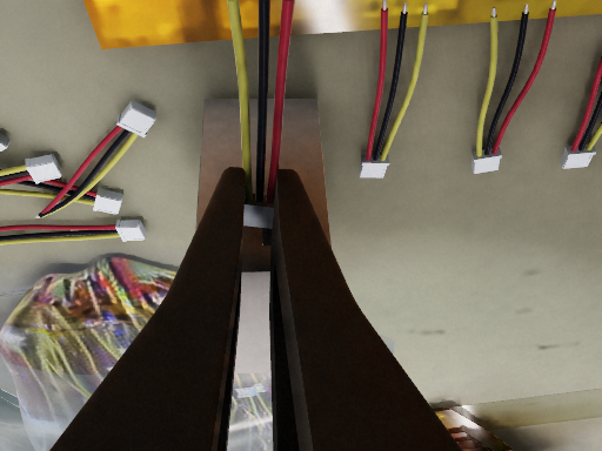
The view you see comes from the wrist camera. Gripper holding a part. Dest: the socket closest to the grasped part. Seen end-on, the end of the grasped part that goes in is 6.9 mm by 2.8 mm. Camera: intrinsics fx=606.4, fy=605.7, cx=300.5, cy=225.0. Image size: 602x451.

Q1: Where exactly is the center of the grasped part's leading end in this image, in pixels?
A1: [257, 222]
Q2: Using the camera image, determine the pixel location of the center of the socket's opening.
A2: [285, 235]
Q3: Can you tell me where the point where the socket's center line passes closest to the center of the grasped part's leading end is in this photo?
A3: [285, 216]
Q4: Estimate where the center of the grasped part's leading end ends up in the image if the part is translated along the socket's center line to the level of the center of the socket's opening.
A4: [258, 241]
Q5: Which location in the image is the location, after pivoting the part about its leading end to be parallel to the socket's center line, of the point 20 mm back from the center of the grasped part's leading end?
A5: [255, 142]
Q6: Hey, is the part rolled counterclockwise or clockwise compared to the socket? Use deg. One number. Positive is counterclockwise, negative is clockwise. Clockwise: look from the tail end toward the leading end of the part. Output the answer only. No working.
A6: -7
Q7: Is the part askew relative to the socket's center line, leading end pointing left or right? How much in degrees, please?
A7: 4° left
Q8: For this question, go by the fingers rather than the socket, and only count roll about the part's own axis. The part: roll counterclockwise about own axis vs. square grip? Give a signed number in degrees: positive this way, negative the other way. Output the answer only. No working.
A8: -5
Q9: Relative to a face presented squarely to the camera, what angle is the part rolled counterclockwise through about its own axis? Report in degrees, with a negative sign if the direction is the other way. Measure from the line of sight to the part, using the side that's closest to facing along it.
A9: -3
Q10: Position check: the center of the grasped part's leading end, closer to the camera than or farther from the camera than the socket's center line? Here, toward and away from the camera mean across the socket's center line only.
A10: Closer
